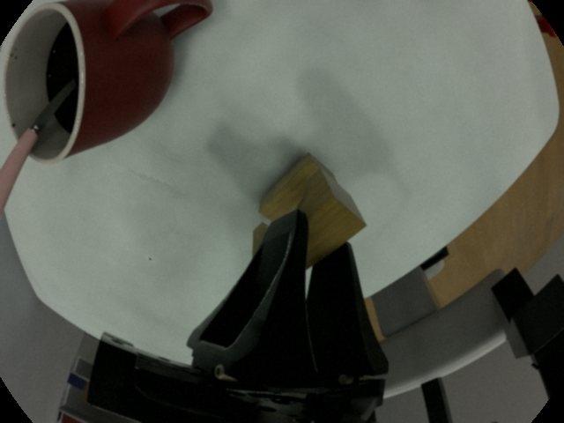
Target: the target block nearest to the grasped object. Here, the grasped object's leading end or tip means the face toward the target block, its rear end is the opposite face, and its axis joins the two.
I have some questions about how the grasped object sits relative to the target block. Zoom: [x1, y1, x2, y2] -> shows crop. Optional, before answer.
[200, 90, 380, 270]
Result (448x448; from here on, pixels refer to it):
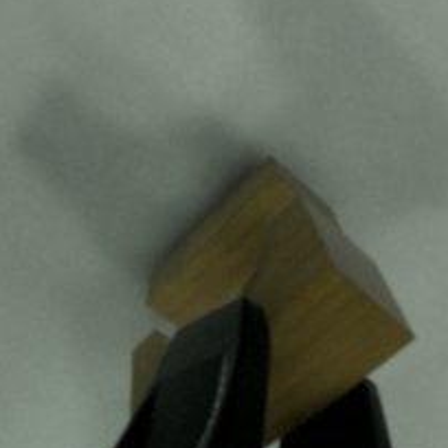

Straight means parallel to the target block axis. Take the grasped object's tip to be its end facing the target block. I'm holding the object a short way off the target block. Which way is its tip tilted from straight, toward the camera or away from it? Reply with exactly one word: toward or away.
toward

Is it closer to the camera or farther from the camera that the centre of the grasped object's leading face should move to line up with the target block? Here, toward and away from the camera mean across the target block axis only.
Farther

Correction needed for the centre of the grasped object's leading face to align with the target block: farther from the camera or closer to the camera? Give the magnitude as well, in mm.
7.5 mm farther

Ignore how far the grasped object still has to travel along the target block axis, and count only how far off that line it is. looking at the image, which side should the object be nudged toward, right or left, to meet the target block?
left

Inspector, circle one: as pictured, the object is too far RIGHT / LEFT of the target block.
Right

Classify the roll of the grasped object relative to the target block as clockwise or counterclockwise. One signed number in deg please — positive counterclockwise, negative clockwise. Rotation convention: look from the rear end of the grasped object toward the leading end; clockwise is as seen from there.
-1

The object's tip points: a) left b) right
a
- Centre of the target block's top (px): (241, 270)
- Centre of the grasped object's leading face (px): (251, 308)
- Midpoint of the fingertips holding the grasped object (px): (285, 357)
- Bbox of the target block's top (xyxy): [142, 171, 345, 351]
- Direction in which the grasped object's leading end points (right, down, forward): [-0.08, -0.61, 0.79]
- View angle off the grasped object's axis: 40°
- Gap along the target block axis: 29.2 mm
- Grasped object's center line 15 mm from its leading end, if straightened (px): (256, 348)
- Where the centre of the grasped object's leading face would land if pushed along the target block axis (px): (243, 247)
